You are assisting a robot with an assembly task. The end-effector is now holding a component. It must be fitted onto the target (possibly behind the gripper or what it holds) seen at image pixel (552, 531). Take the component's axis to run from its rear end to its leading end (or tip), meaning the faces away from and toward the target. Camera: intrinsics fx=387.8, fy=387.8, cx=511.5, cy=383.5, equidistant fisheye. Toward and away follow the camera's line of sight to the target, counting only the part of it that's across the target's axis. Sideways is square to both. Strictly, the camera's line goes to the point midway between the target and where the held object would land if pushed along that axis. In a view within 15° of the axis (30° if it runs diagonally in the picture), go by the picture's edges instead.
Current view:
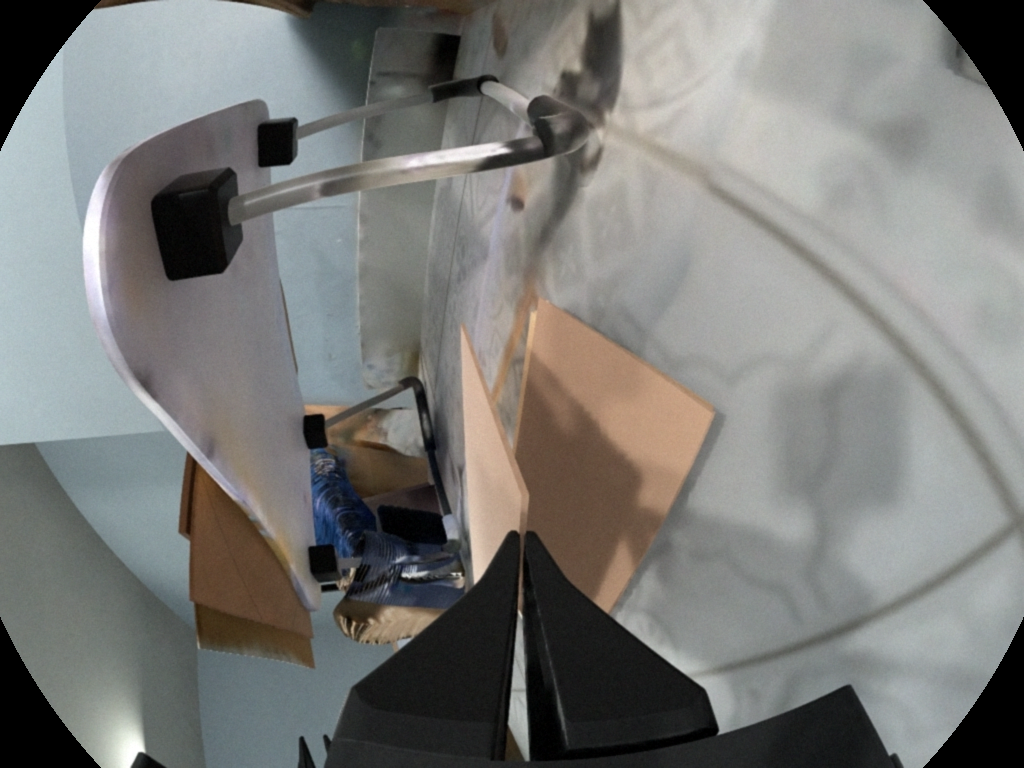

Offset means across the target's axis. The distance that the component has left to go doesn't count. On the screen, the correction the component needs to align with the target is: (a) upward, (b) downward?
(a) upward
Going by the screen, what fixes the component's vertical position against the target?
Bring it higher
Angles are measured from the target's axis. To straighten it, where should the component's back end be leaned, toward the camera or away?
It should be leaned toward the camera.
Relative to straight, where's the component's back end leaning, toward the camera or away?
It's leaning away from the camera.
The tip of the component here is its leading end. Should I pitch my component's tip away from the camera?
Yes.
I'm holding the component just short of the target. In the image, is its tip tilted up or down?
Down
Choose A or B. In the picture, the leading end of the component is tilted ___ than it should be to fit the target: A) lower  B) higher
A
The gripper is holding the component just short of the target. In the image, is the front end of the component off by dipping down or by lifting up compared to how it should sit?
down
